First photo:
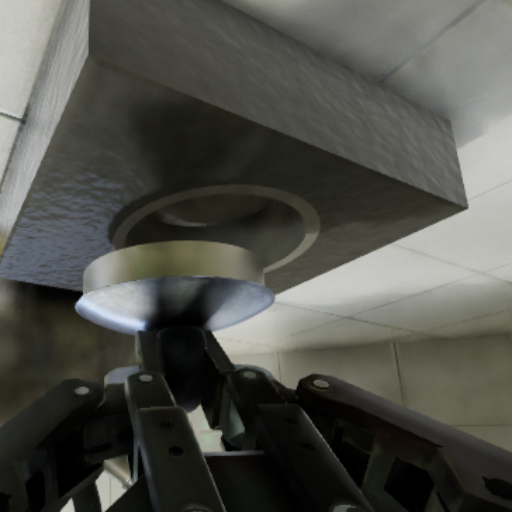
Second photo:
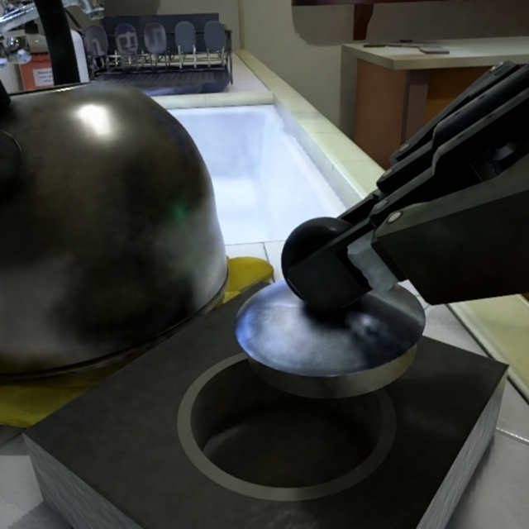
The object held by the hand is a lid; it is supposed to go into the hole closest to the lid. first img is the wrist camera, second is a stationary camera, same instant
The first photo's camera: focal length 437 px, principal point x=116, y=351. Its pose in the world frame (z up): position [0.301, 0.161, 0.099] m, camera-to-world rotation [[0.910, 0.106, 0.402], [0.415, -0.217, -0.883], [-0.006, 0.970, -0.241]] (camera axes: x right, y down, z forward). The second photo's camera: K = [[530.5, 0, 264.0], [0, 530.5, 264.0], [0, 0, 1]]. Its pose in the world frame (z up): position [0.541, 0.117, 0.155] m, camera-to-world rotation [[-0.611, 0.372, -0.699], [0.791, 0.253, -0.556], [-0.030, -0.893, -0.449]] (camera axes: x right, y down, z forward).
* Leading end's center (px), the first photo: x=171, y=276

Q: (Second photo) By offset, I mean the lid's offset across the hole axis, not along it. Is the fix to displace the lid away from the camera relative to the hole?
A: No

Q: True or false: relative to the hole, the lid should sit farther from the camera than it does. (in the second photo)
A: False
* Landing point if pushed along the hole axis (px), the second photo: x=328, y=382
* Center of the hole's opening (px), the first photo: x=211, y=245

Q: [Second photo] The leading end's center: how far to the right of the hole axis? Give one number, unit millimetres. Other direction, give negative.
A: +17.4

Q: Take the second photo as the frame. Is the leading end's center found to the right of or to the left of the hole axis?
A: Right
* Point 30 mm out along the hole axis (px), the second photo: x=284, y=347

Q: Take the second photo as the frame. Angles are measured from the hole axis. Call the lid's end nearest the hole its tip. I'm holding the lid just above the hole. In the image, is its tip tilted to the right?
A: Yes

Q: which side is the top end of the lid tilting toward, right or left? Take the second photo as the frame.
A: left
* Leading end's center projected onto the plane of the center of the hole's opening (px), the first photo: x=169, y=227
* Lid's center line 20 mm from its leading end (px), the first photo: x=172, y=326
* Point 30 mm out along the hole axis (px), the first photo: x=214, y=311
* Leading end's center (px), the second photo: x=329, y=341
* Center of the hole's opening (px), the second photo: x=285, y=409
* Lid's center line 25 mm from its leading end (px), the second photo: x=325, y=288
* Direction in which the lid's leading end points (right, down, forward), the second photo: [0.12, 0.89, 0.44]
